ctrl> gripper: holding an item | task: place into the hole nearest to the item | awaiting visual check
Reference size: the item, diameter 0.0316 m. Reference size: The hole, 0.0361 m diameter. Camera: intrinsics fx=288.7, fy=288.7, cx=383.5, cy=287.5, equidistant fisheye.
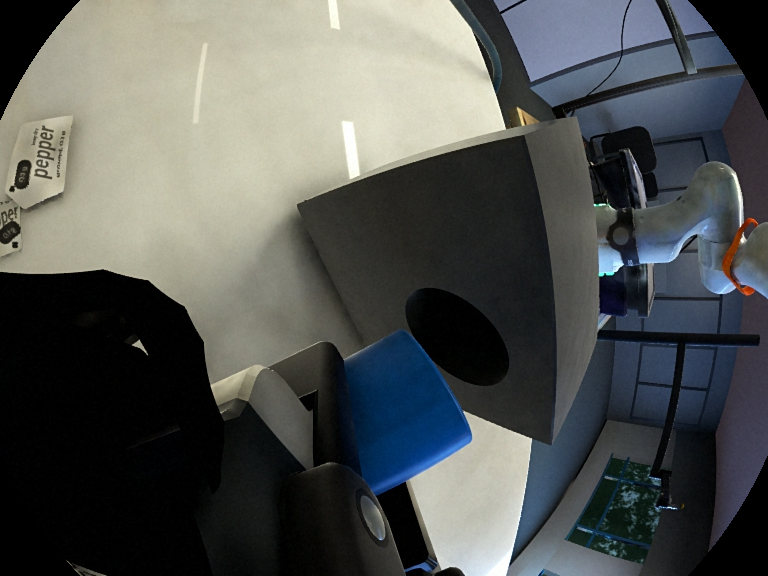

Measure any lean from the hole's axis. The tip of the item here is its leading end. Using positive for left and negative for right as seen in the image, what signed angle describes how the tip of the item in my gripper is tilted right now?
-16°
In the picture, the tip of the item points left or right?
right
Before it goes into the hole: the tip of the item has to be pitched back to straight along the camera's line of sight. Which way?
Away from the lens
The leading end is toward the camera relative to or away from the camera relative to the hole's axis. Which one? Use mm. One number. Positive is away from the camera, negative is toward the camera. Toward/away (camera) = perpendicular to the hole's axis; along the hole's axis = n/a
-8.0
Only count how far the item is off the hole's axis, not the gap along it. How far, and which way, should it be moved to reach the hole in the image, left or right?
4.4 mm left
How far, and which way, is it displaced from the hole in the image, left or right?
4.4 mm right
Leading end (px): [436, 385]
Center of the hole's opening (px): [453, 341]
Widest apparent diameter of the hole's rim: 125 px
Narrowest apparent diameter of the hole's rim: 68 px
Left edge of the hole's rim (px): [406, 300]
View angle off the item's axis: 83°
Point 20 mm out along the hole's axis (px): [407, 389]
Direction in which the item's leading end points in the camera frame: [0.87, -0.47, 0.14]
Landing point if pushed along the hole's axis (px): [475, 339]
